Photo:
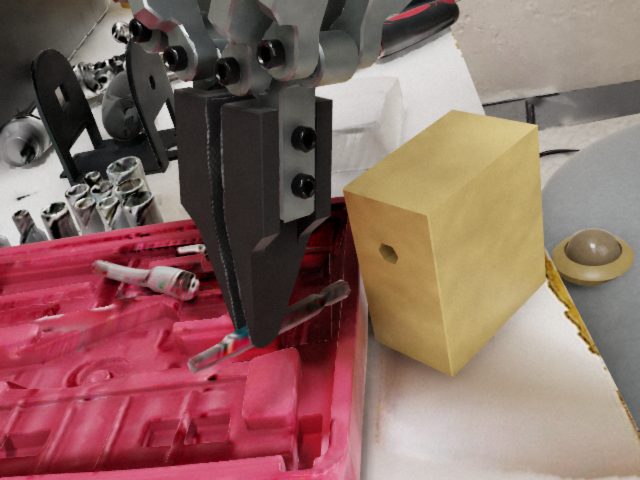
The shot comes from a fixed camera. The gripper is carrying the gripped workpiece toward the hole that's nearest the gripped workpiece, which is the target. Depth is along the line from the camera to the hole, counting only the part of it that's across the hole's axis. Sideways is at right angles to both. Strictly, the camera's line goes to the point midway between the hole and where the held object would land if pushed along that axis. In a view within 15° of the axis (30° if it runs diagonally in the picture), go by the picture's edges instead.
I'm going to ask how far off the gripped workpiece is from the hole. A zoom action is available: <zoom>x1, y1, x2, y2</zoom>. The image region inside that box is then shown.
<zoom>250, 190, 440, 380</zoom>
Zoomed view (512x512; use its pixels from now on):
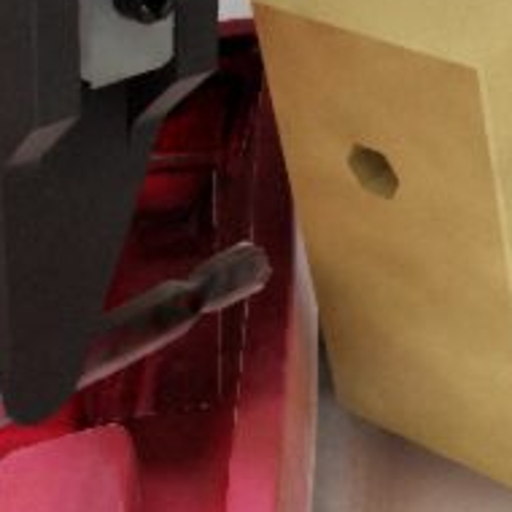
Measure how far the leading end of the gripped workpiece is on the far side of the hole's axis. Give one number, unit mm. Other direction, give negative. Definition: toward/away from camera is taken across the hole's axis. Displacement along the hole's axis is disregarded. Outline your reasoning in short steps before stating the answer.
Leading end at [256, 263], hole at [373, 172]
Gap along the axis ≈ 18.0 mm
Pushed straight in, it lands at [372, 168]
Its miss has a component of 1.6 px towards the camera
Scale that way ≈ 5.49 px/mm
Offset = 1.6 / 5.49 = 0.3 mm
Answer: -0.3
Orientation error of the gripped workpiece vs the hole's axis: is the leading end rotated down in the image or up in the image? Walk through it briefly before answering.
Leading end at [256, 263]
20 mm back along its center line: [106, 339]
If it were straight, that would be at [115, 379]
The difference has a component of 36.8 px up in the image
At about 10.72 px/mm, that's 36.8 / 10.72 = 3.4 mm
Its back end leans asin(3.4 / 20) = 10° that way, so its leading end points down in the image
Answer: Down
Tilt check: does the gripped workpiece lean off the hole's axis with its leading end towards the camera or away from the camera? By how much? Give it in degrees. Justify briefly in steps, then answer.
If it were straight, the gripped workpiece would be seen about 60° from end-on
It's seen about 52° from end-on
Its back end leans 60 - 52 = 8° towards the camera, so its leading end points away from the camera
Answer: Away, 8°
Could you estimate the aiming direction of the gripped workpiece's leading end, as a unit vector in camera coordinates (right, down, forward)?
[0.72, -0.31, 0.62]
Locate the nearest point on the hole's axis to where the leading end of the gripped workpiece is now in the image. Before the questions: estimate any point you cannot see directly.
[258, 266]
